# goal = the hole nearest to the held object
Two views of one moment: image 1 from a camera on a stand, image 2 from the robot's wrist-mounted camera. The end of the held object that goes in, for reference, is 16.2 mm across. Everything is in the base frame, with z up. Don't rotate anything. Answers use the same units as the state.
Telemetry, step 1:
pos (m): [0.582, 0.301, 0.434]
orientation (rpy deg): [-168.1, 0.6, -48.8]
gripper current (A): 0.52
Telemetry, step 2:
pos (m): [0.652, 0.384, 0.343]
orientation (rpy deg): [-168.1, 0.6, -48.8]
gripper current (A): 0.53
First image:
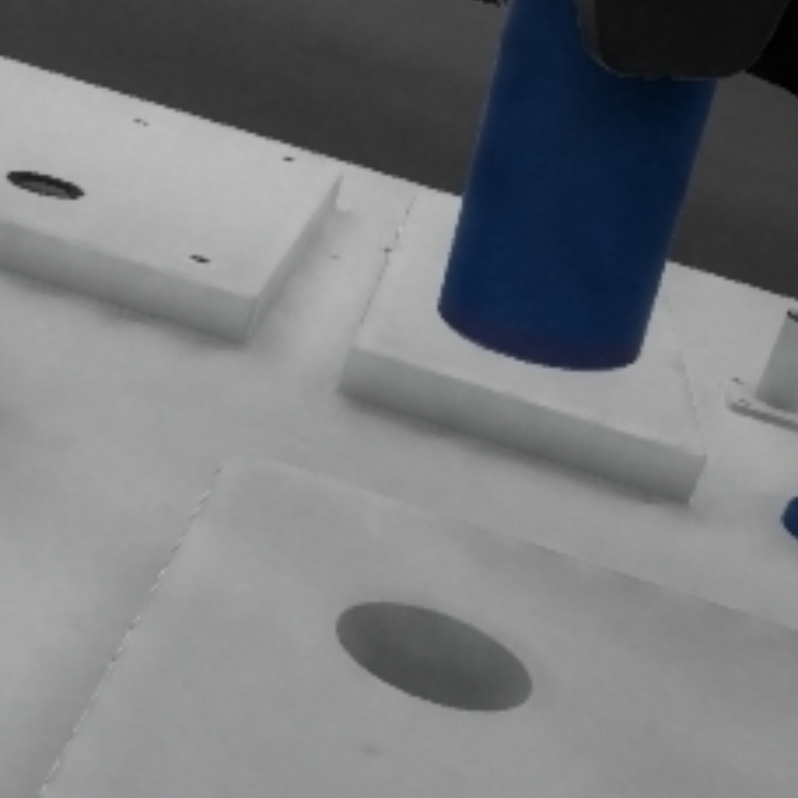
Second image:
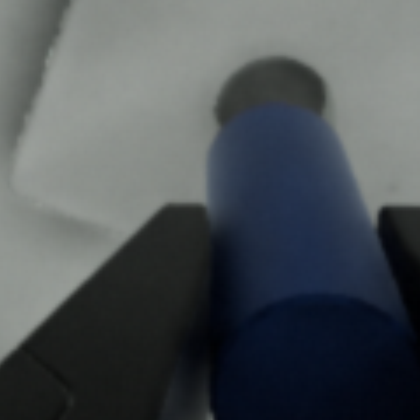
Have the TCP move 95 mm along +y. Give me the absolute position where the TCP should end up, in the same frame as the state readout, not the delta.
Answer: [0.652, 0.479, 0.343]
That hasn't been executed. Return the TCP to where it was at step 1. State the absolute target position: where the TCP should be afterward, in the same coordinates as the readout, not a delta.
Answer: [0.582, 0.301, 0.434]
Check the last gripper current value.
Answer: 0.53 A
